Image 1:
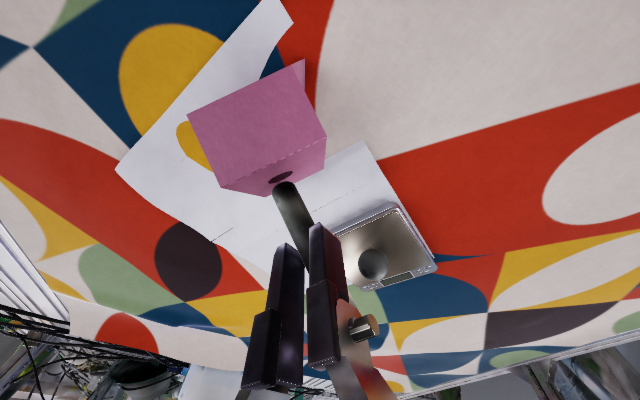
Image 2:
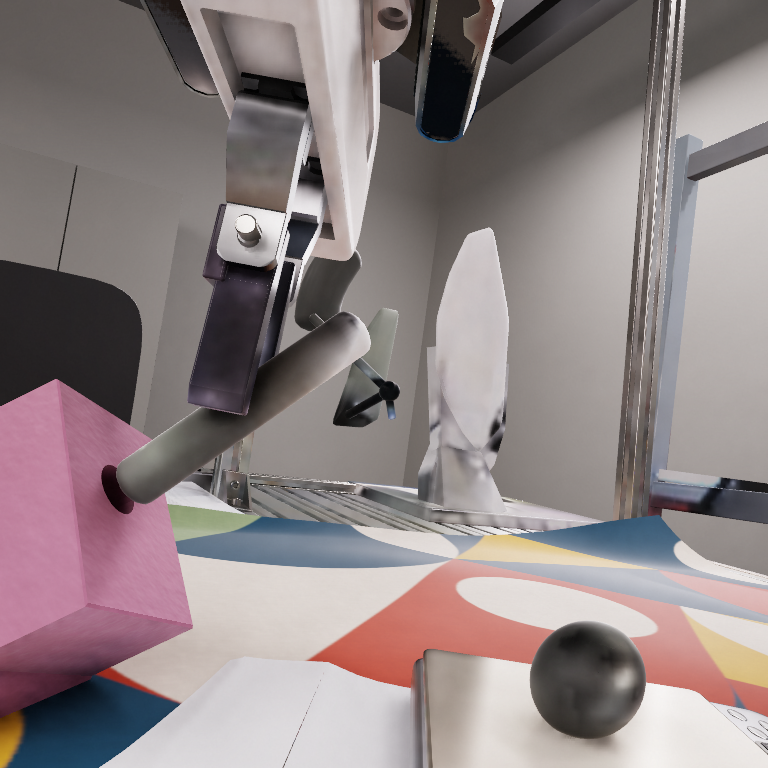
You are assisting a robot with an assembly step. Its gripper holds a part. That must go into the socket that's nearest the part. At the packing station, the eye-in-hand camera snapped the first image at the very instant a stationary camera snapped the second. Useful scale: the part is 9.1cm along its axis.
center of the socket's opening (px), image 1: (280, 177)
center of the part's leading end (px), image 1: (280, 184)
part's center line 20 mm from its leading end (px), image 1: (294, 212)
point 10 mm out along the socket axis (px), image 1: (287, 192)
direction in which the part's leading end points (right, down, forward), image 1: [-0.46, -0.86, 0.24]
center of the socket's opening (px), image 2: (118, 489)
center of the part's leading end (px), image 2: (124, 490)
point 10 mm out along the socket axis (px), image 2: (146, 475)
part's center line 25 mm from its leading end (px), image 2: (191, 443)
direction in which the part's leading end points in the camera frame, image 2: [-0.82, 0.57, -0.09]
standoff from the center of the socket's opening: 3.2 mm
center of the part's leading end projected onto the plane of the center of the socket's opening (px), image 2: (115, 494)
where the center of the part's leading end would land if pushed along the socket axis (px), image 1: (278, 179)
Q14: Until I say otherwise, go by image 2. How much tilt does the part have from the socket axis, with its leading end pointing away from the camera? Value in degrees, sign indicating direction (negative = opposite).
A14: -8
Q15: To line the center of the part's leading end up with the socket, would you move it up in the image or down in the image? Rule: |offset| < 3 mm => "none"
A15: none
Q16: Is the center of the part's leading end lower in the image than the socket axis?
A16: yes
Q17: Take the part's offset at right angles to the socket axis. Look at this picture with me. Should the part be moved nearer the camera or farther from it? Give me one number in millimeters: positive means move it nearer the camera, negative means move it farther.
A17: -3.2 mm
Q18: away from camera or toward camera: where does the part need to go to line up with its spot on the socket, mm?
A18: away from camera, 3.2 mm
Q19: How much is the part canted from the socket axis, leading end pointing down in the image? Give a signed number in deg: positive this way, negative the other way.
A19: 9
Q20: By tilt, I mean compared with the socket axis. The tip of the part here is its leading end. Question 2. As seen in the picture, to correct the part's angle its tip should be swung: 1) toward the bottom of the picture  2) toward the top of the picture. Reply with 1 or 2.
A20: 2
